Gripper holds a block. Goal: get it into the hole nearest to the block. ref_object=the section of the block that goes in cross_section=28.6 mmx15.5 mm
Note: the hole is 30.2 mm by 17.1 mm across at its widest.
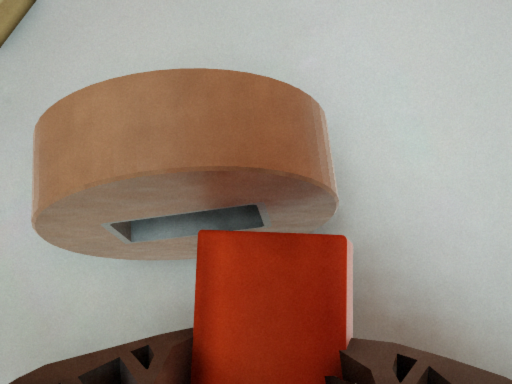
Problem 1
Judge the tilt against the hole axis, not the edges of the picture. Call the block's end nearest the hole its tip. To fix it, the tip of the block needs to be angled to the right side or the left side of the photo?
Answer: It needs to be angled to the left side.
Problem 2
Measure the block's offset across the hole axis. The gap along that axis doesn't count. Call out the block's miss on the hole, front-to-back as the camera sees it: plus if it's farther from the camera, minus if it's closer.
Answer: -9 mm
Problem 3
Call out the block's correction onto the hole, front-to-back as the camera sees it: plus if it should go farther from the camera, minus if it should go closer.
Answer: +9 mm
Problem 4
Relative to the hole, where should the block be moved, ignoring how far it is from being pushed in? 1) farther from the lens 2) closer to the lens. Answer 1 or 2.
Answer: 1
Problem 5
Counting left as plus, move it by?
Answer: 18 mm
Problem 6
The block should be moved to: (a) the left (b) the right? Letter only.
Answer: a
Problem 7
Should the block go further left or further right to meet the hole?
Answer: left
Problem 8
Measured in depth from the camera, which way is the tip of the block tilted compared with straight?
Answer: Toward the camera
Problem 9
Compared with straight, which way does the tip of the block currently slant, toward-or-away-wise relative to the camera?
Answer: Toward the camera
